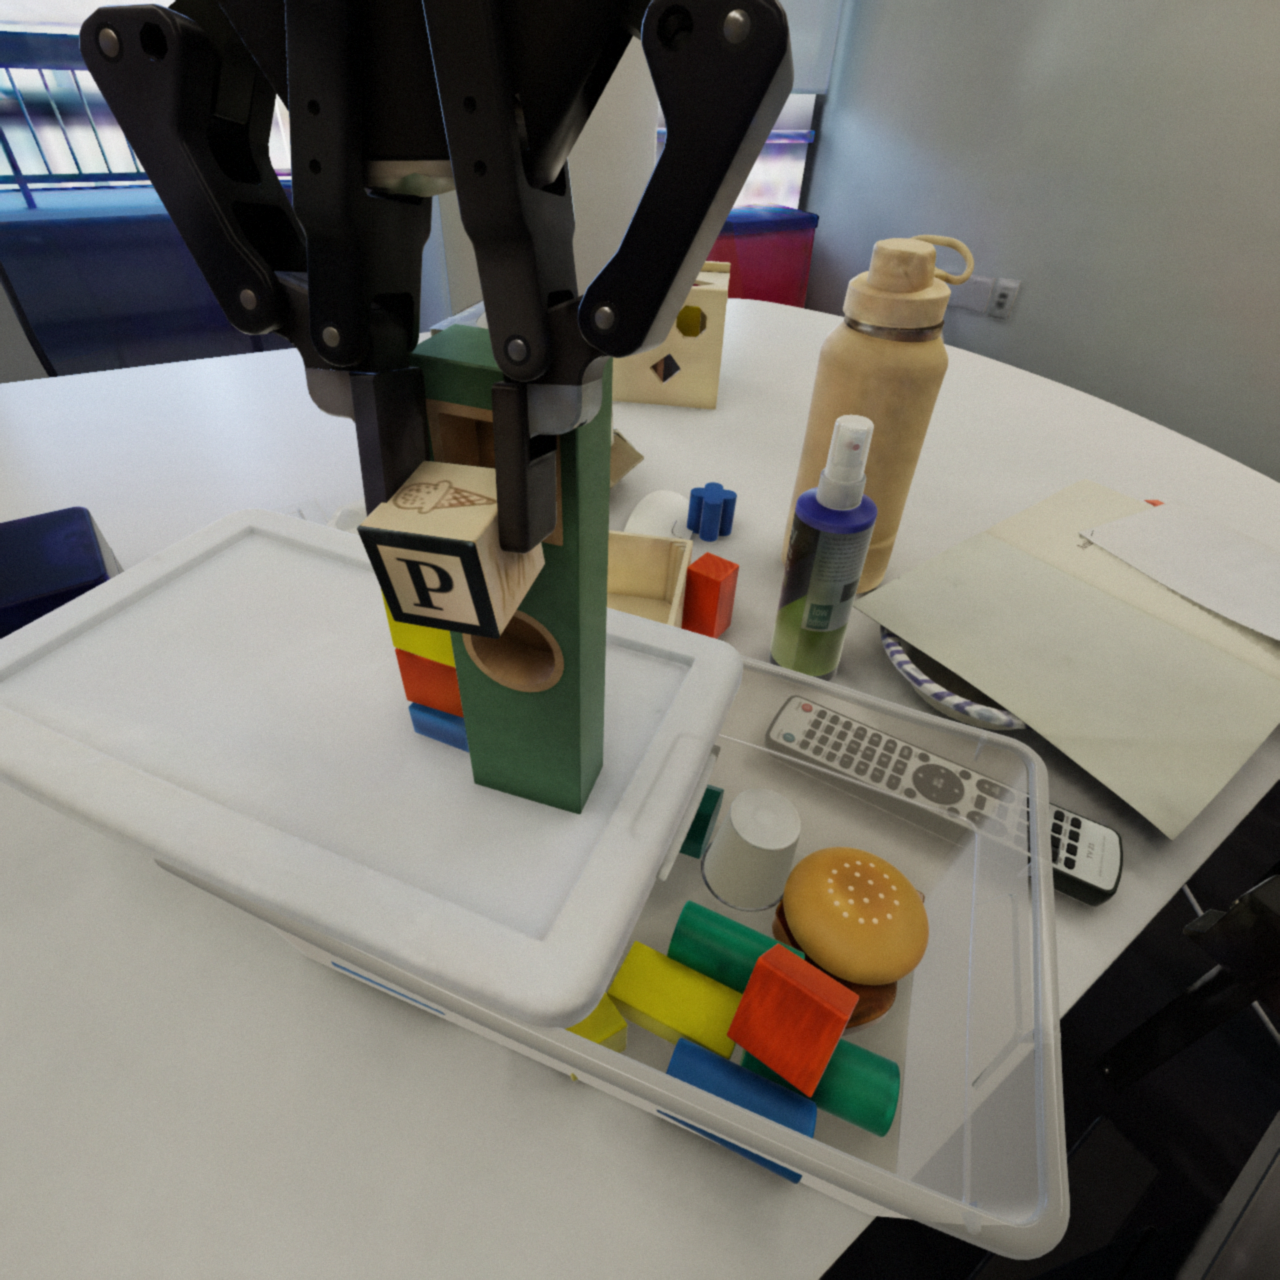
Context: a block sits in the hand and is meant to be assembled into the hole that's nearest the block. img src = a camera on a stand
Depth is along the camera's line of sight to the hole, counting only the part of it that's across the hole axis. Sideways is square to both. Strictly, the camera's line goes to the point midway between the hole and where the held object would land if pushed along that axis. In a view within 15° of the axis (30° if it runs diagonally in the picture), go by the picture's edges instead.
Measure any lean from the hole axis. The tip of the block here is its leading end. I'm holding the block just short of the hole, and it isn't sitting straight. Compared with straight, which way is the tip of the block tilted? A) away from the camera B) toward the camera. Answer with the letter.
B
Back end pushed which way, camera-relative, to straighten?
Toward the camera.
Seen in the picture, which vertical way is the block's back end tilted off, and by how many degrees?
Down, 4°
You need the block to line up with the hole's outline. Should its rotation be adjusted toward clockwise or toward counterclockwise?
It should be adjusted toward clockwise.
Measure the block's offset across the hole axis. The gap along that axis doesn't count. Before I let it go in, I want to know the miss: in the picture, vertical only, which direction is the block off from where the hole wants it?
Down
